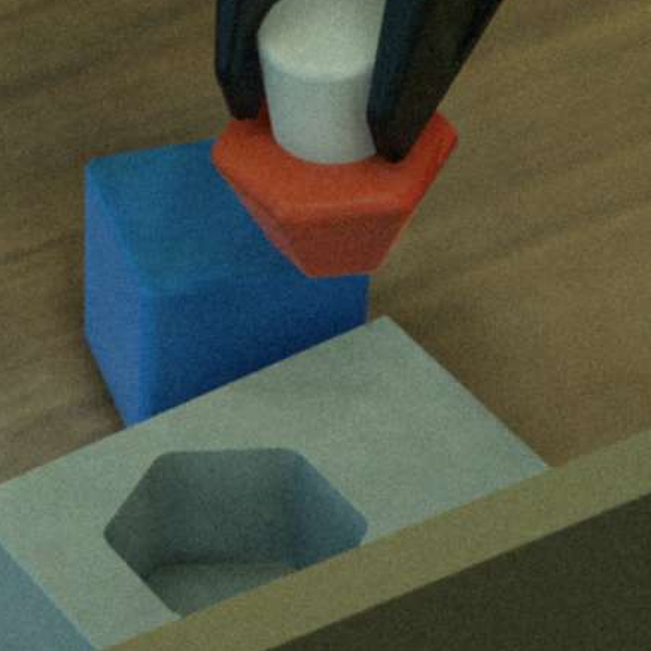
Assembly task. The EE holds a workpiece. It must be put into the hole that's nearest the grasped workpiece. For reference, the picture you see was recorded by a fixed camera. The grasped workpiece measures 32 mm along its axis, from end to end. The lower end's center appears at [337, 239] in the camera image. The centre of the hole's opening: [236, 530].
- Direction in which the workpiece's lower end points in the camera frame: [0.05, 0.74, 0.67]
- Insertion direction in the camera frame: [-0.02, 0.76, 0.65]
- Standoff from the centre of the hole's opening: 24.9 mm
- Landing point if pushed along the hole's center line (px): [327, 394]
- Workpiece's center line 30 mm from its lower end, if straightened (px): [349, 37]
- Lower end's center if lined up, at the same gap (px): [242, 373]

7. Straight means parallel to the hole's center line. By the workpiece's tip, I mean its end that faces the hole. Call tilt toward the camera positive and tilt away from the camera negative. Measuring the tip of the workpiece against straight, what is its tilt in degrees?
-2°

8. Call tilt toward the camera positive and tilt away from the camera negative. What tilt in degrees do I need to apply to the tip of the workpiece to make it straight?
+2°

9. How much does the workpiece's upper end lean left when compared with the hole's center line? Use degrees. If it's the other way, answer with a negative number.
4

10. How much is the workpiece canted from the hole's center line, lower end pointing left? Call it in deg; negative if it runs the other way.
-4

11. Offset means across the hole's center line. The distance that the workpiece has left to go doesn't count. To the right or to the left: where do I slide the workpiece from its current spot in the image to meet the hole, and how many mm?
To the left, 10.2 mm

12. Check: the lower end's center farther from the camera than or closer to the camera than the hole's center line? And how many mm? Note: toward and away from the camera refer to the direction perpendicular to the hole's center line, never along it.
Farther, 24.8 mm

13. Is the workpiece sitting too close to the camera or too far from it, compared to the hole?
Too far
